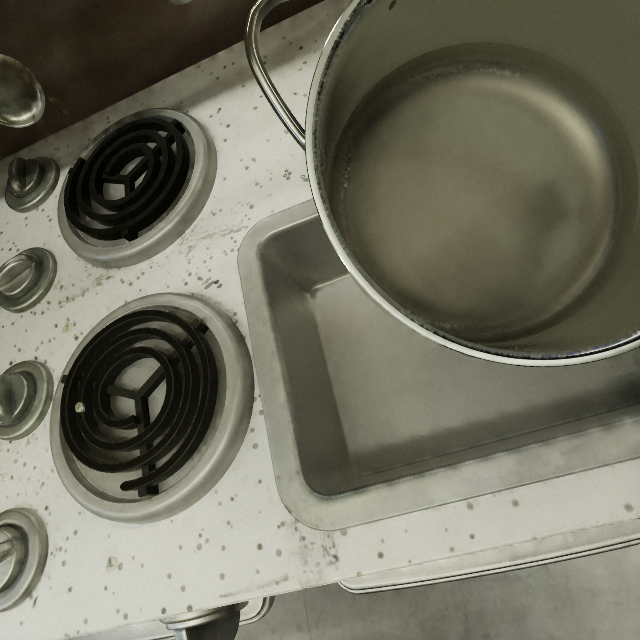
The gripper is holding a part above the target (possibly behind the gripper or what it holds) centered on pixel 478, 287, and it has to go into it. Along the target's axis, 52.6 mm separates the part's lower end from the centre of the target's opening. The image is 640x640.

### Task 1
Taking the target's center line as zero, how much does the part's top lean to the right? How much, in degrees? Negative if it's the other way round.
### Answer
17
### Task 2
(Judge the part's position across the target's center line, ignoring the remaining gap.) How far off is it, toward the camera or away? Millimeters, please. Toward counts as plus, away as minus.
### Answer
-15.6 mm
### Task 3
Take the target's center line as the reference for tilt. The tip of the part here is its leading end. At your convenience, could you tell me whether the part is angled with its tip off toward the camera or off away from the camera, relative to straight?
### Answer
Away
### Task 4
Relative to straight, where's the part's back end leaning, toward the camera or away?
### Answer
It's leaning toward the camera.
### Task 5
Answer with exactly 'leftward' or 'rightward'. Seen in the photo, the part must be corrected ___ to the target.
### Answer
rightward
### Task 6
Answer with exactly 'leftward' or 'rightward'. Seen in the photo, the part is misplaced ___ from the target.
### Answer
leftward
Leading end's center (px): [468, 203]
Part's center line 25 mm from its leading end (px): [490, 181]
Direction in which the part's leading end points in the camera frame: [0.03, 0.05, 1.00]
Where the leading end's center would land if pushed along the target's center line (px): [466, 260]
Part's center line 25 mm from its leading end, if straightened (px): [470, 164]
